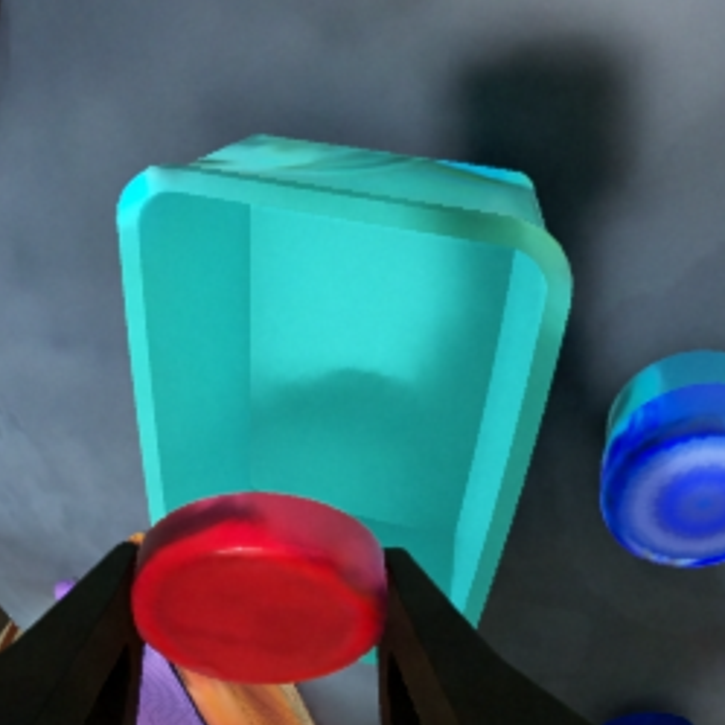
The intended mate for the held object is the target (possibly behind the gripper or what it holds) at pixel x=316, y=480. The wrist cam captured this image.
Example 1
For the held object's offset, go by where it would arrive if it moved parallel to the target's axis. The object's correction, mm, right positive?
2 mm
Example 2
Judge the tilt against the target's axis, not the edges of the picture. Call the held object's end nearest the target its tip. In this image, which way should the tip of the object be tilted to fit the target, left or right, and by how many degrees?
Right, 18 degrees
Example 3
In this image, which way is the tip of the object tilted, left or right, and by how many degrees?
Left, 18 degrees
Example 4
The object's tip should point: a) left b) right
b
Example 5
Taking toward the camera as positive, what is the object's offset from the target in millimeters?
6 mm
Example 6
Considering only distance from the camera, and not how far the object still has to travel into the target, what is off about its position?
It is too close to the camera
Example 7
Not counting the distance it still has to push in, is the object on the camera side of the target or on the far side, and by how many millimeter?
On the camera side, 6 mm.
